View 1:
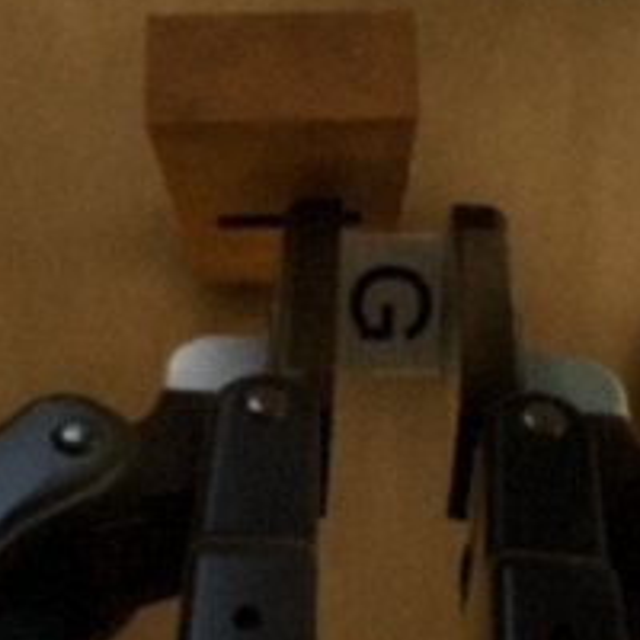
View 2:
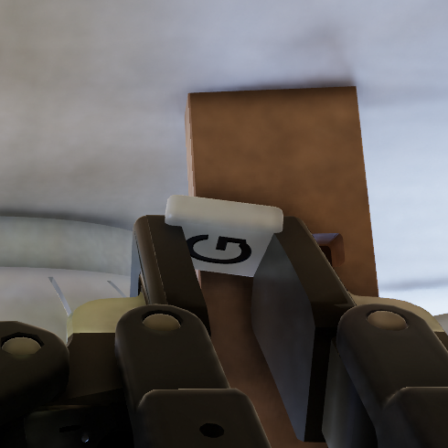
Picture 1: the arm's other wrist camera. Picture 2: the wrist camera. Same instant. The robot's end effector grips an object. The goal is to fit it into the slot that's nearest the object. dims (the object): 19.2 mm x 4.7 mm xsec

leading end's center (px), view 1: [389, 233]
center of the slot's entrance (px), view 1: [289, 220]
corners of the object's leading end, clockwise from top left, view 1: [319, 231], [324, 230], [460, 235], [451, 237]
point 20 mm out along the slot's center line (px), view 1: [291, 360]
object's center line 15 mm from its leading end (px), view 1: [386, 342]
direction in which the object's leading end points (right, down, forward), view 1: [0.03, -0.99, 0.10]
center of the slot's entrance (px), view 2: [286, 251]
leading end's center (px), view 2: [211, 262]
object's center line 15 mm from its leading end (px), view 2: [222, 223]
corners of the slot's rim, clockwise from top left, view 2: [228, 236], [342, 232], [345, 266], [230, 270]
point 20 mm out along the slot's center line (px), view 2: [305, 227]
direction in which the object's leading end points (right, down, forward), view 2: [0.01, 0.52, 0.85]
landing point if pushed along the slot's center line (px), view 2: [210, 265]
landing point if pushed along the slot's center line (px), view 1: [388, 213]
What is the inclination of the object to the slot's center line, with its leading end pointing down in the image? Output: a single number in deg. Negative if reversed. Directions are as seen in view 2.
+15.0
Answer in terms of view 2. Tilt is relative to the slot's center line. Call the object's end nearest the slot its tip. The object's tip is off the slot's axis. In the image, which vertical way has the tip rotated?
Down
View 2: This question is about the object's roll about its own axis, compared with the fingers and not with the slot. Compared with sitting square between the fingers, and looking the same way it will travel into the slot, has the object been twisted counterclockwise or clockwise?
clockwise
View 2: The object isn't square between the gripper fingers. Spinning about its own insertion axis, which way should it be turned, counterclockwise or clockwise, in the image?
counterclockwise
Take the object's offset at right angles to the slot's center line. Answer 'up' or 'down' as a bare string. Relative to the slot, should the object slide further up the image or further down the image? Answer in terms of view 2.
up
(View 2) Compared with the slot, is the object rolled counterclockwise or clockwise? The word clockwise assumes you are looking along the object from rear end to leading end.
clockwise
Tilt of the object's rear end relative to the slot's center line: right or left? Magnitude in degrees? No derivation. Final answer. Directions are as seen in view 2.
right, 3.1 degrees
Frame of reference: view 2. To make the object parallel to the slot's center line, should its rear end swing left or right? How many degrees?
left, 3.1 degrees
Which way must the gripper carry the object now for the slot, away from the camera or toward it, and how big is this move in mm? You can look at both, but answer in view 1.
Away from the camera, 1.8 mm.
